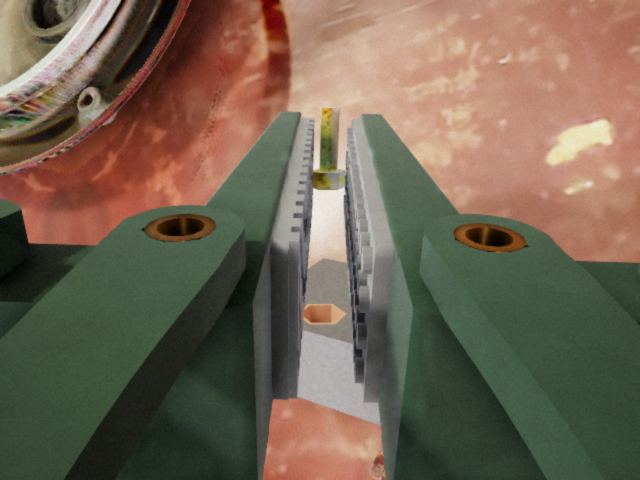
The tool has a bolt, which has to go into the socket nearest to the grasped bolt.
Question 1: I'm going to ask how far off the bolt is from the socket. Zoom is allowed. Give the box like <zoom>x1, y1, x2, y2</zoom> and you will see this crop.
<zoom>150, 0, 520, 370</zoom>
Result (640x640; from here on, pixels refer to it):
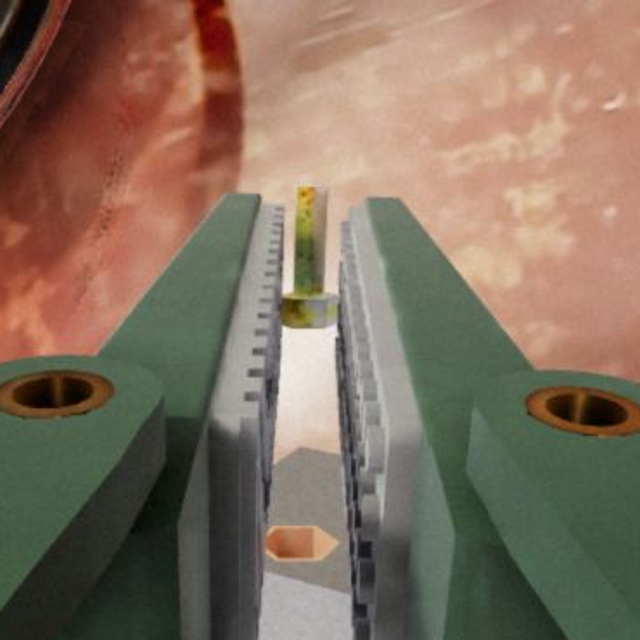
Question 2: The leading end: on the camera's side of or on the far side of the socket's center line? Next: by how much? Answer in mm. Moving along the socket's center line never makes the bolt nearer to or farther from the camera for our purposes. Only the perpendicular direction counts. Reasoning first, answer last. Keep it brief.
Leading end at (307, 324), socket at (296, 542)
Gap along the axis ≈ 30.7 mm
Pushed straight in, it lands at (309, 532)
Its miss has a component of 10.5 px away from the camera
Scale that way ≈ 3.36 px/mm
Offset = 10.5 / 3.36 = 3.1 mm
Answer: 3.1 mm to the far side
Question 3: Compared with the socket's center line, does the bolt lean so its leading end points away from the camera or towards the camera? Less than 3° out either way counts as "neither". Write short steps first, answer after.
If it were straight, the bolt would be seen about 75° from end-on
It's seen about 80° from end-on
Its back end leans 80 - 75 = 5° away from the camera, so its leading end points towards the camera
Answer: towards
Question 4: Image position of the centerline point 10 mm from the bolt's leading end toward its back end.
(306, 247)
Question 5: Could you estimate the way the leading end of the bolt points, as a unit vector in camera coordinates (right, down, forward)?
[0.02, 0.96, 0.27]
